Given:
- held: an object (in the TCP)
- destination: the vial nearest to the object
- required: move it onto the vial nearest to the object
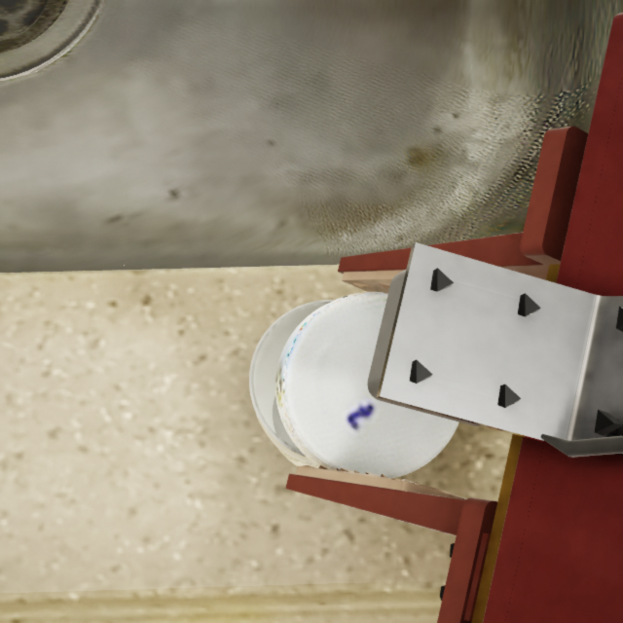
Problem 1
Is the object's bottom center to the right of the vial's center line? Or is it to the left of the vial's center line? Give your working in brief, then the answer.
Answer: Bottom at (366, 387), vial at (331, 378)
Gap along the axis ≈ 7.5 mm
Pushed straight on, it lands at (365, 393)
Its miss has a component of 34.0 px to the right
Scale that way ≈ 4.23 px/mm
Offset = 34.0 / 4.23 = 8.0 mm
So: right

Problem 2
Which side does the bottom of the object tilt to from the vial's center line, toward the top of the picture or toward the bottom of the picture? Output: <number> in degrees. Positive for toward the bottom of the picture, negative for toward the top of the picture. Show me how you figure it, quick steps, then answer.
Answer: Bottom at (366, 387)
10 mm back along its center line: (376, 384)
If it were straight, that would be at (367, 379)
The difference has a component of 4.8 px toward the bottom of the picture
At about 4.38 px/mm, that's 4.8 / 4.38 = 1.1 mm
Its top leans asin(1.1 / 10) = 6° that way, so its bottom points toward the top of the picture
So: -6

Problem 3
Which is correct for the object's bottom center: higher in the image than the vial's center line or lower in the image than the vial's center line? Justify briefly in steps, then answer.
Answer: Bottom at (366, 387), vial at (331, 378)
Gap along the axis ≈ 7.5 mm
Pushed straight on, it lands at (365, 393)
Its miss has a component of 14.9 px toward the bottom of the picture
Scale that way ≈ 4.16 px/mm
Offset = 14.9 / 4.16 = 3.6 mm
So: lower

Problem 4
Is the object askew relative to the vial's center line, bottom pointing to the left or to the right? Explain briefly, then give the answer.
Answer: Bottom at (366, 387)
10 mm back along its center line: (376, 384)
If it were straight, that would be at (367, 379)
The difference has a component of 9.4 px to the right
At about 4.45 px/mm, that's 9.4 / 4.45 = 2.1 mm
Its top leans asin(2.1 / 10) = 12° that way, so its bottom points to the left
So: left

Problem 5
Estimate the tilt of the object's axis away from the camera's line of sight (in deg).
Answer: 14°

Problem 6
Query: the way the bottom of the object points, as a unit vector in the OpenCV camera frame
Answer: [-0.20, 0.12, 0.97]
